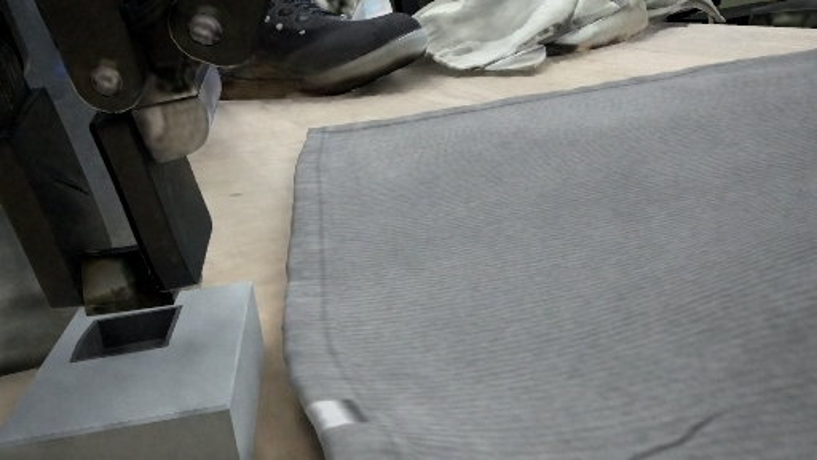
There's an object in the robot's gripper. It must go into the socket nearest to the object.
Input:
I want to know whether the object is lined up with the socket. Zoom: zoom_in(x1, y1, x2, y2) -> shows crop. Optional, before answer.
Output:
zoom_in(50, 200, 290, 440)
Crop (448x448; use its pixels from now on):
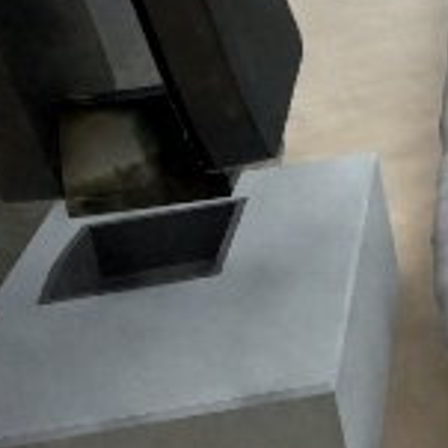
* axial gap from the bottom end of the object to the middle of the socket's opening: 12.7 mm
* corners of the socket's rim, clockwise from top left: (84, 227), (237, 202), (210, 272), (40, 300)
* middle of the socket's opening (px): (144, 248)
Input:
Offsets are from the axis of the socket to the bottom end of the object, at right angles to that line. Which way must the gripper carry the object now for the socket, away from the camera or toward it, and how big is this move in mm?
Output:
Away from the camera, 15.2 mm.
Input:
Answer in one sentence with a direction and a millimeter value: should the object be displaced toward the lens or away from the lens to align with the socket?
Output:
It should be displaced 15.2 mm away from the lens.
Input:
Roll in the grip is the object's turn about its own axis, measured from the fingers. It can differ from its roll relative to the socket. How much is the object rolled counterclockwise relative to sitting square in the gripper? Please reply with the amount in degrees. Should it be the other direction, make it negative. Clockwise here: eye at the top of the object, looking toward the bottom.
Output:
+6
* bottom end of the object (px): (167, 175)
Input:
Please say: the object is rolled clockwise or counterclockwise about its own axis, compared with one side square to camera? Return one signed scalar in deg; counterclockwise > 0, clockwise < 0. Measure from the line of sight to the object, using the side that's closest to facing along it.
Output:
-15
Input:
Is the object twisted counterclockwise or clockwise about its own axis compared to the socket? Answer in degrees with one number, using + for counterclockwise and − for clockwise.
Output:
-2
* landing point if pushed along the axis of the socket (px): (192, 284)
